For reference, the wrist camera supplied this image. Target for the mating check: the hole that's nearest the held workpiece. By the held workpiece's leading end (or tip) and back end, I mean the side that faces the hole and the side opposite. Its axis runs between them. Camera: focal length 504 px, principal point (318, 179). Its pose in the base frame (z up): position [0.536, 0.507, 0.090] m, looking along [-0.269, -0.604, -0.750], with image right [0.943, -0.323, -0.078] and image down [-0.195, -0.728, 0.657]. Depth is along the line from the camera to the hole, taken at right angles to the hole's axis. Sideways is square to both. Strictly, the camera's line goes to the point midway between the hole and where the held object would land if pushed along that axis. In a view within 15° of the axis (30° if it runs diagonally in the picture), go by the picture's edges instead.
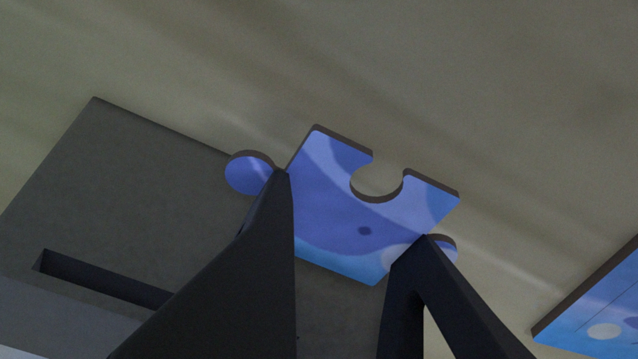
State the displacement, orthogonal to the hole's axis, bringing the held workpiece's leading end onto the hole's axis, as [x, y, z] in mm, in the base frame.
[-20.1, 20.9, 19.0]

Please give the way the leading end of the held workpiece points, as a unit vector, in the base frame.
[-0.73, -0.68, 0.02]

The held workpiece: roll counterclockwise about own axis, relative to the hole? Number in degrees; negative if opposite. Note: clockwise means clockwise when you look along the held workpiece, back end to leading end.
0.4

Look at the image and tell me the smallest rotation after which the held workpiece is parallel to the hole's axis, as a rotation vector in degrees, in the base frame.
[1, -1, 1]

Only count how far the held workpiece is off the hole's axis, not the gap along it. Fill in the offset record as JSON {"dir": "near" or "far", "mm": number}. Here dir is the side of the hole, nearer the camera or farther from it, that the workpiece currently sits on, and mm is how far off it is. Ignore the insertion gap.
{"dir": "far", "mm": 27.2}

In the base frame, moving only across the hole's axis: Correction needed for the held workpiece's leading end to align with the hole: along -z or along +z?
+z

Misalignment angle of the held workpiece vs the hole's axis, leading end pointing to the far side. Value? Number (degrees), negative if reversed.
-1.1
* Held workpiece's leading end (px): (311, 258)
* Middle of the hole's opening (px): (176, 306)
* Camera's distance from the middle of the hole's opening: 13.4 cm
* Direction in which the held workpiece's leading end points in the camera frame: [-0.47, 0.65, 0.60]
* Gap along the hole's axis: 13.4 mm
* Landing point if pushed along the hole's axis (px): (290, 283)
